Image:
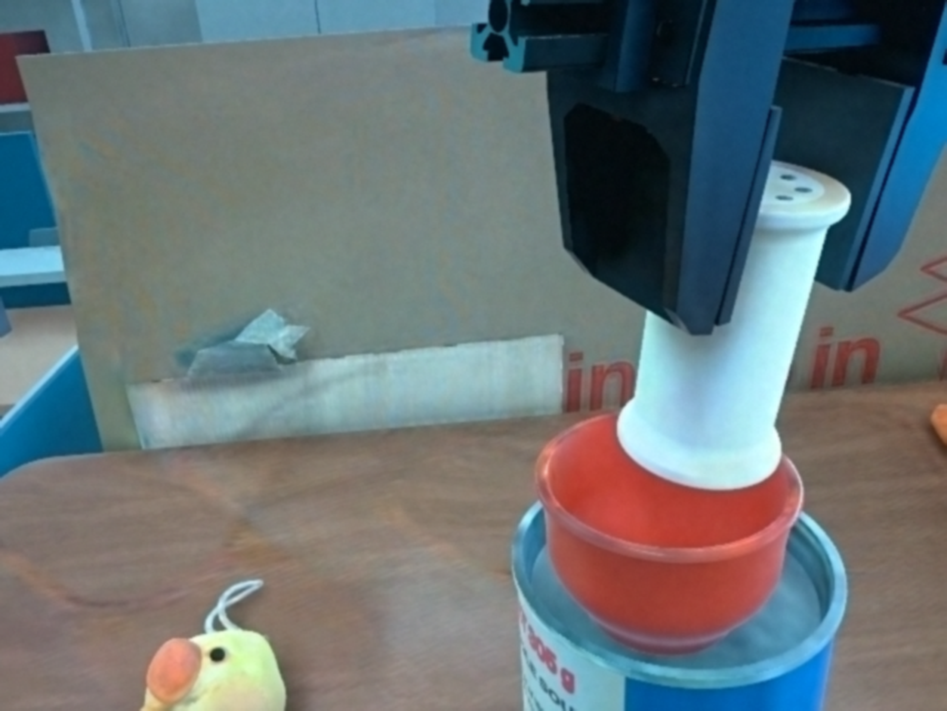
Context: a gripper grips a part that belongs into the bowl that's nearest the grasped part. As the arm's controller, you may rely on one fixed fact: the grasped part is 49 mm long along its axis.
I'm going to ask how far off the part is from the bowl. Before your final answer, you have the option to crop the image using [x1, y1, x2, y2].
[377, 141, 947, 711]
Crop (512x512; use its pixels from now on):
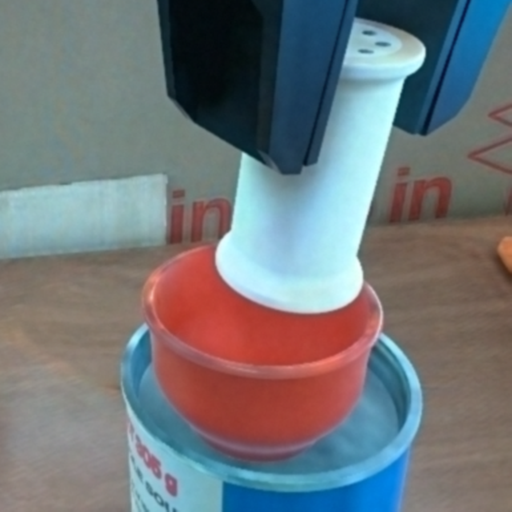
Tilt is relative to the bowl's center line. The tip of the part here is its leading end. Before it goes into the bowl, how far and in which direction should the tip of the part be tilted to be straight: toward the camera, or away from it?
4° toward the camera
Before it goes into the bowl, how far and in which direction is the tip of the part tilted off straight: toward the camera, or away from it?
4° away from the camera
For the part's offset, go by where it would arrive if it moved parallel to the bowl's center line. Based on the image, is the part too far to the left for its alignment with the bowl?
No
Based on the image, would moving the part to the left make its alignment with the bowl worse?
No
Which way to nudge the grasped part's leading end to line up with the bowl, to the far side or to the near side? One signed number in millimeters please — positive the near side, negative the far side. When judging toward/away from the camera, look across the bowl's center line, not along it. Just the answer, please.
6.8
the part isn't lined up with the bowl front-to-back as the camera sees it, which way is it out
back, away from the camera
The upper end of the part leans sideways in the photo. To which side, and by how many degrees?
Right, 6°
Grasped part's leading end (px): (286, 268)
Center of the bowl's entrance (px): (257, 296)
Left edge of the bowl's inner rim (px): (153, 286)
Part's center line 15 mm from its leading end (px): (299, 206)
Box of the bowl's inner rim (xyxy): [153, 244, 370, 363]
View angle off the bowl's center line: 57°
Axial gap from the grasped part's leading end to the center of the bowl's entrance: 3.0 mm
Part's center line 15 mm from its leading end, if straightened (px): (291, 202)
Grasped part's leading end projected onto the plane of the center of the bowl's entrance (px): (286, 280)
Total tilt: 7°
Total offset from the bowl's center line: 8.7 mm
